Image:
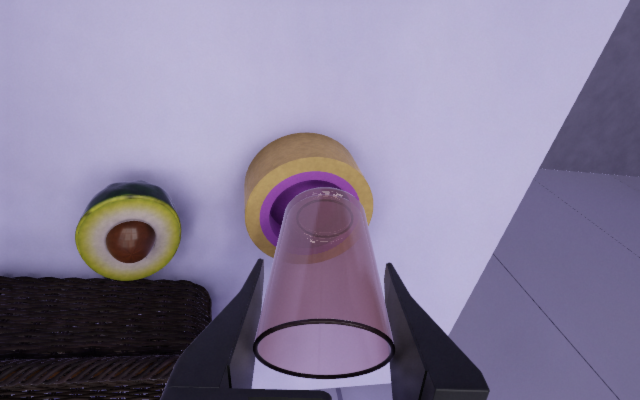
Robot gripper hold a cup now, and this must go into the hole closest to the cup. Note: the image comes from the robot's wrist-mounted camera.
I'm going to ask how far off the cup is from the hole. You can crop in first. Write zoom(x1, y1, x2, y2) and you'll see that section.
zoom(160, 40, 520, 400)
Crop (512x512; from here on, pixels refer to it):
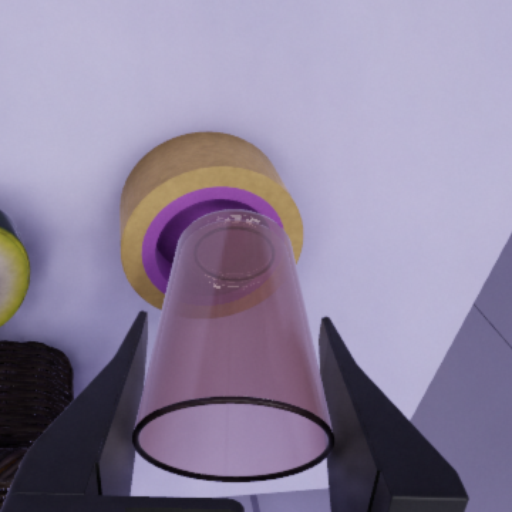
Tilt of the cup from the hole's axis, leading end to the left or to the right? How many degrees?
14 deg right
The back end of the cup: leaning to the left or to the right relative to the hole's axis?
left
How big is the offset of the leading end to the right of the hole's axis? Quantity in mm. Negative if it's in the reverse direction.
+10
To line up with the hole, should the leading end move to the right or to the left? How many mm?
10 mm left
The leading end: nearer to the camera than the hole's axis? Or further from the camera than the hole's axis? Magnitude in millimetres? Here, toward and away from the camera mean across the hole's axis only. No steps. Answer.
5 mm nearer
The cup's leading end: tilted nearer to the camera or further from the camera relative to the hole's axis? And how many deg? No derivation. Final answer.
9 deg nearer
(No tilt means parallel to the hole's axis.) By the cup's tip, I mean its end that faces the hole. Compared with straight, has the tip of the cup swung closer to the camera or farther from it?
closer
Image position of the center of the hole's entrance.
[214, 250]
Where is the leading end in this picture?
[234, 245]
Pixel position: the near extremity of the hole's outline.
[199, 202]
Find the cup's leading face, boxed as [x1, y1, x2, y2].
[181, 207, 287, 279]
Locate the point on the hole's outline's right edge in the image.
[271, 233]
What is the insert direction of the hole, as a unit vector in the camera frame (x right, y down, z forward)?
[-0.18, -0.54, 0.82]
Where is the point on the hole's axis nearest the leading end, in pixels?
[217, 259]
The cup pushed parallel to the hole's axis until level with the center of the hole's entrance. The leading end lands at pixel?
[231, 237]
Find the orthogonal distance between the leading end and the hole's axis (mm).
11
